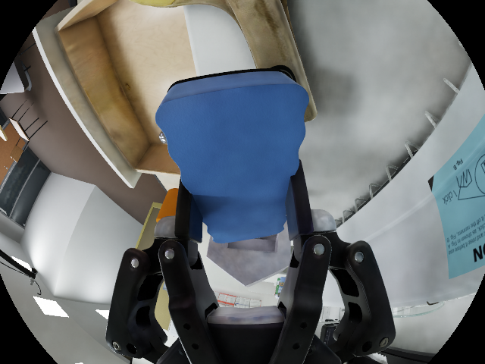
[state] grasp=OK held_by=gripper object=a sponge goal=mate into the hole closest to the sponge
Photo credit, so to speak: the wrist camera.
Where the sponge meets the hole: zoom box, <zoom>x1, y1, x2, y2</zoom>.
<zoom>130, 30, 400, 300</zoom>
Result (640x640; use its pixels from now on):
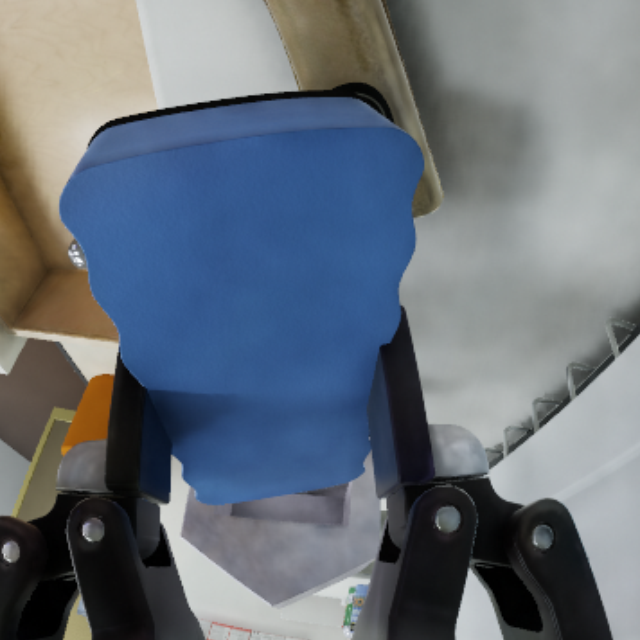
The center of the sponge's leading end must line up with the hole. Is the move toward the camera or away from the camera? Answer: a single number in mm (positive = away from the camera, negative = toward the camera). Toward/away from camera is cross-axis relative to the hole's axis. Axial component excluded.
+0.1
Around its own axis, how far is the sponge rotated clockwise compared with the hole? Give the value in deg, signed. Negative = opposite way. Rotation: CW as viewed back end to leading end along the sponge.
-16
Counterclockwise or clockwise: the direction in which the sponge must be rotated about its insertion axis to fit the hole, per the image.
clockwise
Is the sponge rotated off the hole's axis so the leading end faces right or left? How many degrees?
left, 1°
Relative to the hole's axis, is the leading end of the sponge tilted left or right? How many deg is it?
left, 1°
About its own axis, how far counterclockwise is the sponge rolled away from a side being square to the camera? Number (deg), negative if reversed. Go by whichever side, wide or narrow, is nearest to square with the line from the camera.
+3
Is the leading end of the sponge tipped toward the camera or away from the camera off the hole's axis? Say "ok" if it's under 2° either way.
toward
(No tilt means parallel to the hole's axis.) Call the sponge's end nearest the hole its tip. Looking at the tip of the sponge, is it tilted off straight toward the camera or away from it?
Toward
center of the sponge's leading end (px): [278, 466]
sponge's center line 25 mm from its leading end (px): [273, 425]
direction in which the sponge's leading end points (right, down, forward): [0.08, 0.66, 0.75]
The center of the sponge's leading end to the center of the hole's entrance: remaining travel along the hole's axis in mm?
Can't tell exactly at this size: about 20 to 38 mm. A closer look would settle it.
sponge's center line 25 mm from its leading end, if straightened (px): [273, 434]
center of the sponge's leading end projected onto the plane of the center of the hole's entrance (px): [282, 494]
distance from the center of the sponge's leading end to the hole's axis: 0.3 mm
